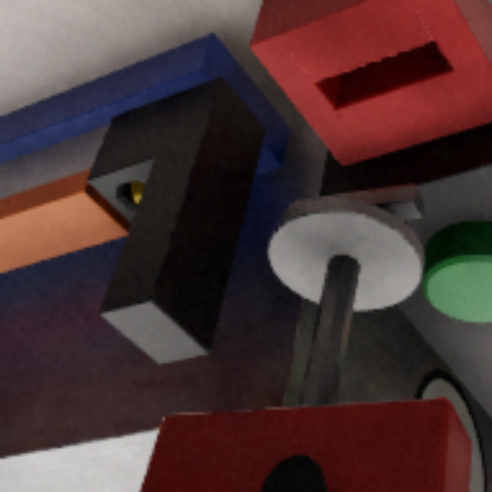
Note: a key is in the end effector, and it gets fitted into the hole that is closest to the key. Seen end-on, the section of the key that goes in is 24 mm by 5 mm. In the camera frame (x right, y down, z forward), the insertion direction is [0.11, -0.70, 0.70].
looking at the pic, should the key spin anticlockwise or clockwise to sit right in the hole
anticlockwise
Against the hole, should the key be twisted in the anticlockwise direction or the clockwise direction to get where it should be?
anticlockwise
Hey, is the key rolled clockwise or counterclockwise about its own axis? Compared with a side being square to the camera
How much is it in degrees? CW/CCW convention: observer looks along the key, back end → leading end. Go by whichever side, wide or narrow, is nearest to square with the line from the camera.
counterclockwise, 27°
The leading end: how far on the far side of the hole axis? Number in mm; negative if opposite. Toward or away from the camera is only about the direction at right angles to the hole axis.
-0.3
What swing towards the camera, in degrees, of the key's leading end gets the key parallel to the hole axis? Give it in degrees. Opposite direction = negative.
+1
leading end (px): (357, 197)
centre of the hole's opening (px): (382, 77)
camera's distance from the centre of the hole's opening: 18.7 cm
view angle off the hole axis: 42°
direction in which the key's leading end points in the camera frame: [0.15, -0.68, 0.72]
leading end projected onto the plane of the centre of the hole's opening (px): (375, 74)
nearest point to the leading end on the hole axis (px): (365, 199)
